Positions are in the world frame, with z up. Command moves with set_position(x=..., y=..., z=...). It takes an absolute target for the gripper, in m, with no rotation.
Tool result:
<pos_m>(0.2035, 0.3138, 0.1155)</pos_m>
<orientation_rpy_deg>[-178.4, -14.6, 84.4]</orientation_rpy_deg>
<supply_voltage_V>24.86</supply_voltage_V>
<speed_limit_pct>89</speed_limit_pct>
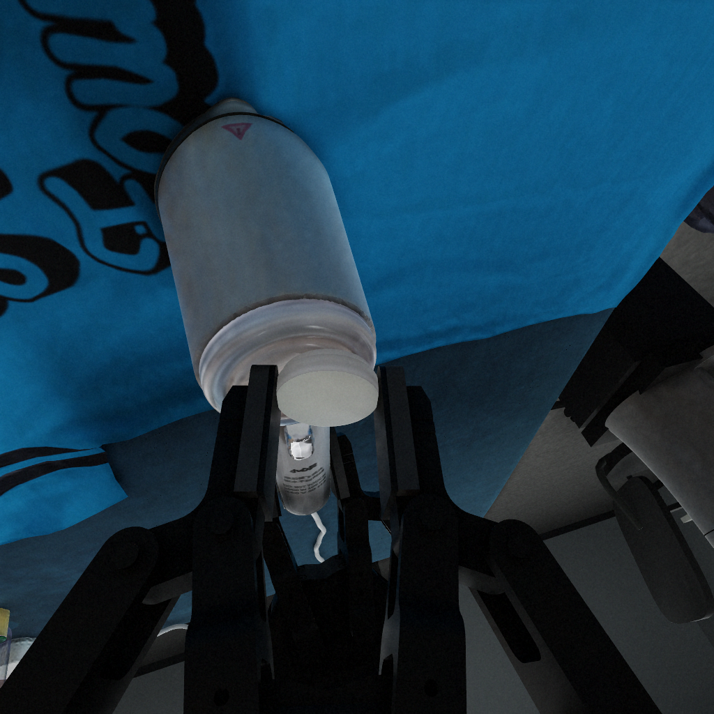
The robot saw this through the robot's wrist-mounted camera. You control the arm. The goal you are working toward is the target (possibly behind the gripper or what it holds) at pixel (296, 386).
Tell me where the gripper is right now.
(0.2035, 0.3138, 0.1155)
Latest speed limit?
89%
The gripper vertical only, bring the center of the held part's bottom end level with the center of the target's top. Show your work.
Now at (0.2035, 0.3138, 0.1155)
Move by (0.0000, 0.0000, -0.0046)
x: 0.2035 + 0.0000 = 0.2035
y: 0.3138 + 0.0000 = 0.3138
z: 0.1155 - 0.0046 = 0.1109
Final answer: set_position(x=0.2035, y=0.3138, z=0.1109)
